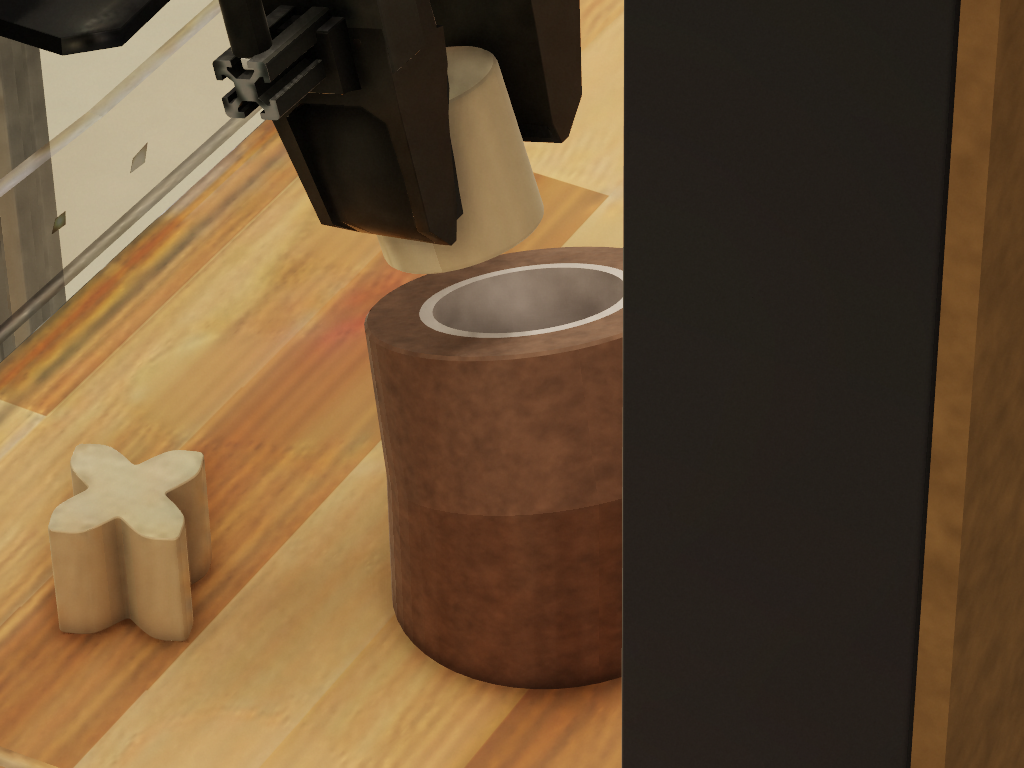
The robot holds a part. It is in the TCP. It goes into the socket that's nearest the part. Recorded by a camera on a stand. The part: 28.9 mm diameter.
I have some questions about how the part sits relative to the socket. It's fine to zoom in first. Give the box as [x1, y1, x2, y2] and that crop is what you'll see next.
[170, 0, 710, 540]
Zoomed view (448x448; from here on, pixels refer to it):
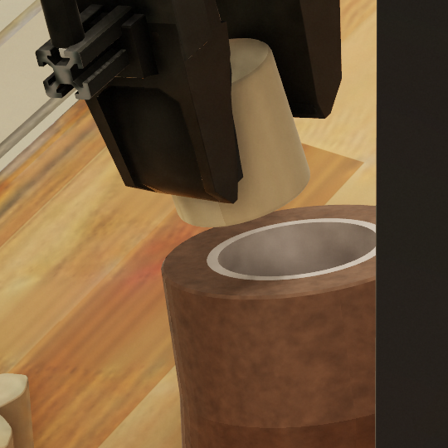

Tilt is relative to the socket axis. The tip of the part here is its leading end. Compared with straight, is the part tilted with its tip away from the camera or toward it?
It's tilted with its tip away from the camera.

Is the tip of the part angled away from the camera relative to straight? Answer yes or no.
yes

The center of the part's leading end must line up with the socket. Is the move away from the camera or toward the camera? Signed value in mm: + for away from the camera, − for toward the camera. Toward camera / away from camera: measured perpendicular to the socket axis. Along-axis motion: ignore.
8.9

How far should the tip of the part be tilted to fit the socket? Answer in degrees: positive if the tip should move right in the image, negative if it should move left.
-9°

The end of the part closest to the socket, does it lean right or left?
It leans right.

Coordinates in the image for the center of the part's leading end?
(244, 195)

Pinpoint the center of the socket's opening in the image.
(298, 248)

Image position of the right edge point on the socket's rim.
(378, 237)

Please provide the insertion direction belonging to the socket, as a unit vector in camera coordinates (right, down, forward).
[0.13, 0.94, 0.33]

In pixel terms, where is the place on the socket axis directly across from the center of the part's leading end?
(288, 177)

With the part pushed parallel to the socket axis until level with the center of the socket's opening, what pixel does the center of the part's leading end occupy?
(255, 267)
